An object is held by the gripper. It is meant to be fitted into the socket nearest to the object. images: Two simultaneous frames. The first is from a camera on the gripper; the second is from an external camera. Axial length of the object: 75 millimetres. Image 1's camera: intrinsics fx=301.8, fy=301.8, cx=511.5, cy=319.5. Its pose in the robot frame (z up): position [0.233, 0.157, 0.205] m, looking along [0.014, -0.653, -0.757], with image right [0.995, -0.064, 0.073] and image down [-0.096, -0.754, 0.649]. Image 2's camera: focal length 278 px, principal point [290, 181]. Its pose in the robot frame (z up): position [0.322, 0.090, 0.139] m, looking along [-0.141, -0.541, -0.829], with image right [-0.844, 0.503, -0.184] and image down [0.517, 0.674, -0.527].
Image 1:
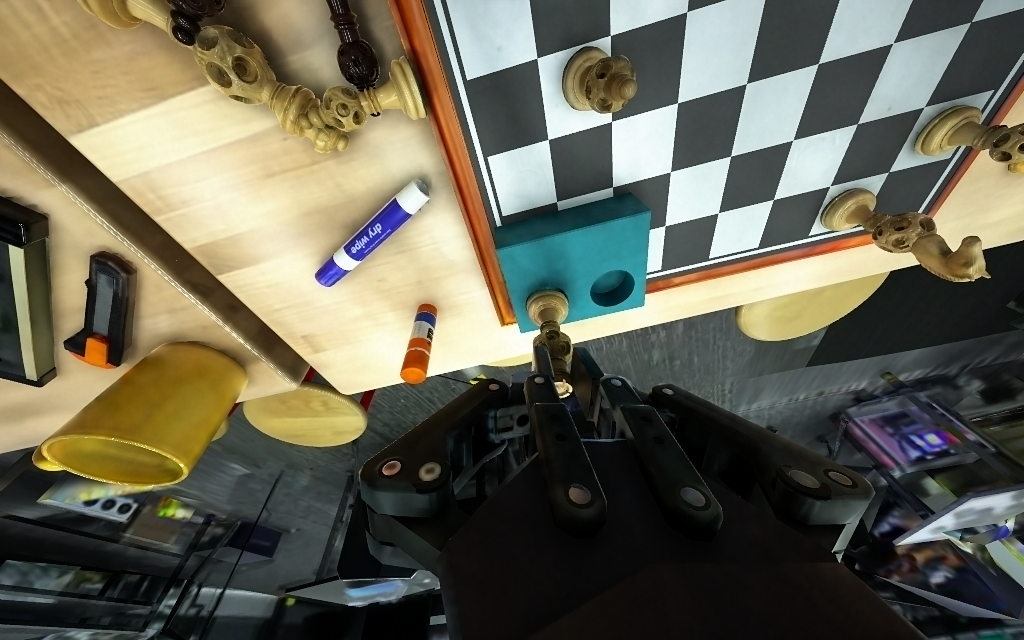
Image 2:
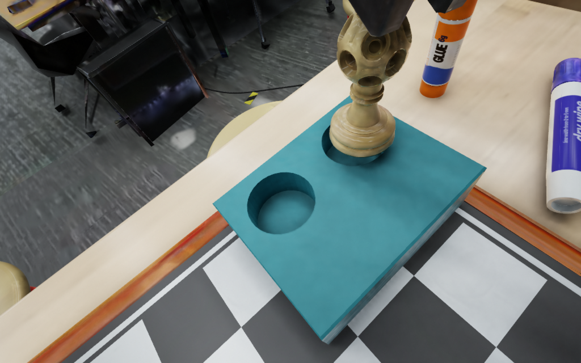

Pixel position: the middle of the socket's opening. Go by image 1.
[546, 304]

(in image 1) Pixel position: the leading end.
[546, 305]

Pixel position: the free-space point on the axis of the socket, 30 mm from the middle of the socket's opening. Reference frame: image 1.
[553, 331]

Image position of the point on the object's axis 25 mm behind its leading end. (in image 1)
[550, 328]

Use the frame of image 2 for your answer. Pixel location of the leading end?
[361, 134]

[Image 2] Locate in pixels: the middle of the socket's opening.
[353, 139]

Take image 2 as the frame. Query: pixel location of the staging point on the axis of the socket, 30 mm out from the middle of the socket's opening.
[353, 93]

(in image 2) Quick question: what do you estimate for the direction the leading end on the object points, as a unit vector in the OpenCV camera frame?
[0.12, 0.57, 0.81]

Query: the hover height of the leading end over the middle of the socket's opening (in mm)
6.9

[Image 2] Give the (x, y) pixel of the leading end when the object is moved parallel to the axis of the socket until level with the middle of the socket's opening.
[360, 143]

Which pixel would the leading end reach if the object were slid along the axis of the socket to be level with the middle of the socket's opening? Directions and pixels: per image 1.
[545, 299]

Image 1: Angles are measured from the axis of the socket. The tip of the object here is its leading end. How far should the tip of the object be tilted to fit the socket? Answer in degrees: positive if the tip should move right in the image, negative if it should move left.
-4°

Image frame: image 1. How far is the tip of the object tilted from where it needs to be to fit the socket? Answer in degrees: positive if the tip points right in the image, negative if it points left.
+4°

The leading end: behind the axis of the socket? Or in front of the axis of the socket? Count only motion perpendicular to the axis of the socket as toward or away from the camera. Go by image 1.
in front
